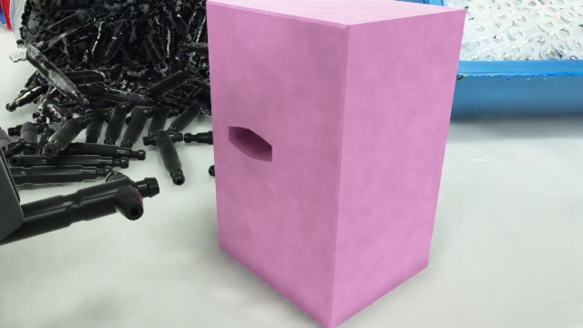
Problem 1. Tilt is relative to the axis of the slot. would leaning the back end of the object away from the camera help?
no
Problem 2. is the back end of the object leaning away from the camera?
yes
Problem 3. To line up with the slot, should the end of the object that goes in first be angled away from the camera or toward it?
away
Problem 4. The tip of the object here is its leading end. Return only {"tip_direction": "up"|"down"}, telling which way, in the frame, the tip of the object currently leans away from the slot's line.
{"tip_direction": "down"}
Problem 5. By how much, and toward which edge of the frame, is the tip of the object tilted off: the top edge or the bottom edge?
2° toward the bottom edge
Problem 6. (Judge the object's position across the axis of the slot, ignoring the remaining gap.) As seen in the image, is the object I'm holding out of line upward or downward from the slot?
downward
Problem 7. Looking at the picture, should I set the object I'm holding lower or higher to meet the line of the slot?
higher
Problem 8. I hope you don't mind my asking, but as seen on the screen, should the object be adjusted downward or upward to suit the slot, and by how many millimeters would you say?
Upward, 4 mm
